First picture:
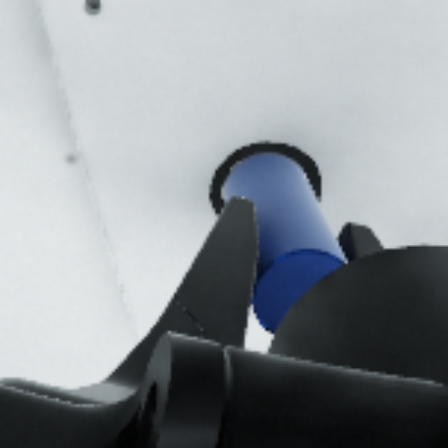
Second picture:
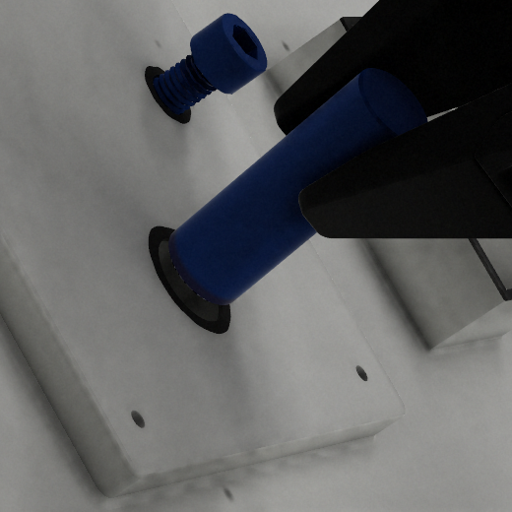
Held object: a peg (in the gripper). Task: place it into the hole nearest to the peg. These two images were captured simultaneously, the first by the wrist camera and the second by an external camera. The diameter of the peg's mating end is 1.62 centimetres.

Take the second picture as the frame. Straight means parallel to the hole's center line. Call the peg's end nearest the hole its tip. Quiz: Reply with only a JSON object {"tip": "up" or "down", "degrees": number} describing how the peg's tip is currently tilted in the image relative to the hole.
{"tip": "down", "degrees": 5}
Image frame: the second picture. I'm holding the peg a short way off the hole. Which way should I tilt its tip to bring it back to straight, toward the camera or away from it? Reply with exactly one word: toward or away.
toward
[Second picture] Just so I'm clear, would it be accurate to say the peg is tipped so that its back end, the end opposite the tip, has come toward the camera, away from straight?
Yes
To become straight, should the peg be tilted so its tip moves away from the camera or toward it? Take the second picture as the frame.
It should be tilted so its tip moves toward the camera.
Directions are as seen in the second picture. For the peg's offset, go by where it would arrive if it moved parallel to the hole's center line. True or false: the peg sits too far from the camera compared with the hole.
False
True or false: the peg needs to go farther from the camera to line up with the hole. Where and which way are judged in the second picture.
True
